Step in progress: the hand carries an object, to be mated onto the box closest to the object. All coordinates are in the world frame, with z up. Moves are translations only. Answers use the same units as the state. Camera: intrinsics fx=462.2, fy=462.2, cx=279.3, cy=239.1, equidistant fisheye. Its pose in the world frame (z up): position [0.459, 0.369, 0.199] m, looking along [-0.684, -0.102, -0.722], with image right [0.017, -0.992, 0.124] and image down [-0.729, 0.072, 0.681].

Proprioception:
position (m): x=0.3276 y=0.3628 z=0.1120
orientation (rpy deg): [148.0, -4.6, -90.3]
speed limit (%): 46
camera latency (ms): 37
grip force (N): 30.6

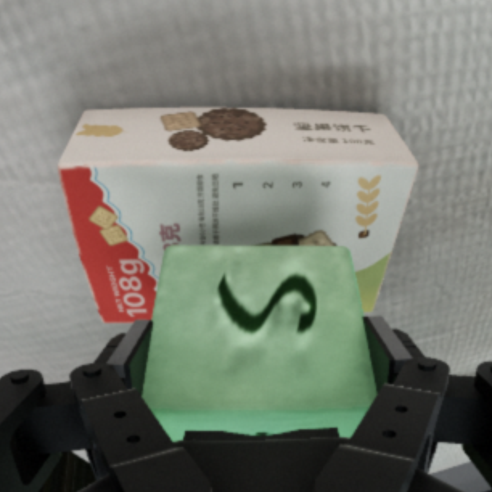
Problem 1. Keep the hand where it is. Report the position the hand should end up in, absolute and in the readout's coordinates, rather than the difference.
x=0.3276 y=0.3628 z=0.1120
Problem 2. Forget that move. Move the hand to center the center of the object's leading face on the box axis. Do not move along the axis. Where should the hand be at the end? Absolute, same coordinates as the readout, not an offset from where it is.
x=0.3331 y=0.3685 z=0.1120
